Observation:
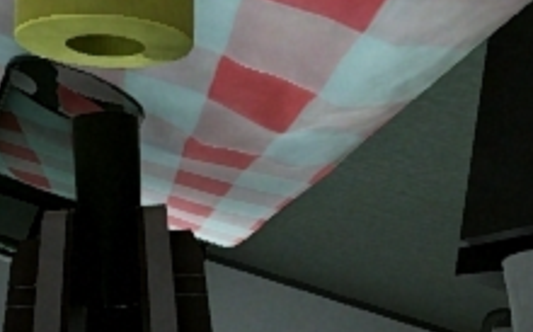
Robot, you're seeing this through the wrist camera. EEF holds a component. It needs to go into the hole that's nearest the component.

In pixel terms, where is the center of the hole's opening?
x=105, y=46

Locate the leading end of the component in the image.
x=105, y=118

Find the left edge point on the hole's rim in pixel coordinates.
x=65, y=44

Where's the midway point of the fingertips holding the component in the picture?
x=110, y=252

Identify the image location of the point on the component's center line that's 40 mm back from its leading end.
x=112, y=288

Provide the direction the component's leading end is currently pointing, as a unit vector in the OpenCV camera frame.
[-0.05, -0.99, 0.09]

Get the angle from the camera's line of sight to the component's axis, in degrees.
79°

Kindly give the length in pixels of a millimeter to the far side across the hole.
1.2

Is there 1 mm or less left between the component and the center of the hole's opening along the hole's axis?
No

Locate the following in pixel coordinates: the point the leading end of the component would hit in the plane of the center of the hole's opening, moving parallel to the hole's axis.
x=107, y=46

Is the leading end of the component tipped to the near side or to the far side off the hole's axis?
Far side

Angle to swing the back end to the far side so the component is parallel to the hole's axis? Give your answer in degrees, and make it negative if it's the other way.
4

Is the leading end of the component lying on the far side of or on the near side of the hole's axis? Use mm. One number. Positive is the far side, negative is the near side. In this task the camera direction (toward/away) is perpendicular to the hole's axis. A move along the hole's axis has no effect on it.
0.2

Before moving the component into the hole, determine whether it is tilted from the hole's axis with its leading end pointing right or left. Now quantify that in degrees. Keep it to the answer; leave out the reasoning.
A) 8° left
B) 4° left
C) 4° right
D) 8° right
B

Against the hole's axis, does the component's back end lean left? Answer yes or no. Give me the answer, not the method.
No

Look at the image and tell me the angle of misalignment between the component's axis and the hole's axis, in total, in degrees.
5°
